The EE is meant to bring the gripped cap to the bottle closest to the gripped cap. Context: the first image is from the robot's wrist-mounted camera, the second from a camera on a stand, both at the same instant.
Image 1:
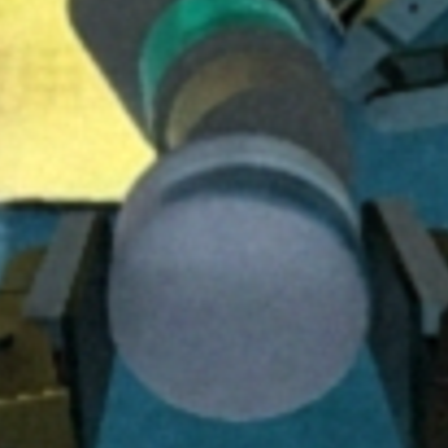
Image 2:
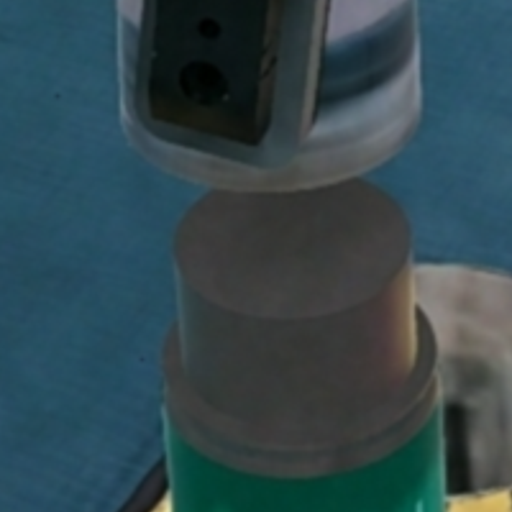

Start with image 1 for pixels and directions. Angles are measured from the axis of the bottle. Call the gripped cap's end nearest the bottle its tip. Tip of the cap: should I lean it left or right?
Left.

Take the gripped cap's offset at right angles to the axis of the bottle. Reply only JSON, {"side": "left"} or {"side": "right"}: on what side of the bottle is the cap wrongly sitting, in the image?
{"side": "left"}

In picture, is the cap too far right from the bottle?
No

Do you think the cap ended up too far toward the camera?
No

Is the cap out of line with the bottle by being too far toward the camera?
No

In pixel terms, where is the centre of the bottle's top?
(266,172)

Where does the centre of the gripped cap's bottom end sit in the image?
(236,241)

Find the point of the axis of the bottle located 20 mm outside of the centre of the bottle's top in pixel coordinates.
(287,228)

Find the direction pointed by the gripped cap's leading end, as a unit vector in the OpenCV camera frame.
[0.02, -0.33, 0.94]

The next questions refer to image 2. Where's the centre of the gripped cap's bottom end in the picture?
(271,115)

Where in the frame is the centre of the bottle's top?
(292,240)

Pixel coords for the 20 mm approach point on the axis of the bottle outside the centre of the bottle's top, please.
(284,119)

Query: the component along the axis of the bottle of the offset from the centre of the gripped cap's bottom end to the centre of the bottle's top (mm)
14

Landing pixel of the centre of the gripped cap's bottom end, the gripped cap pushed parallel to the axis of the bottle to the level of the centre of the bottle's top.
(276,200)

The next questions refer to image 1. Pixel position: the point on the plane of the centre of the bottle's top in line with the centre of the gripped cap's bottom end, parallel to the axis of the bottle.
(225,200)

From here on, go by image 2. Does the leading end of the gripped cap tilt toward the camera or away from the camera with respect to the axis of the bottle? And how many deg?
6 deg toward

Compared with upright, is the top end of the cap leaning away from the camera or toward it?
away
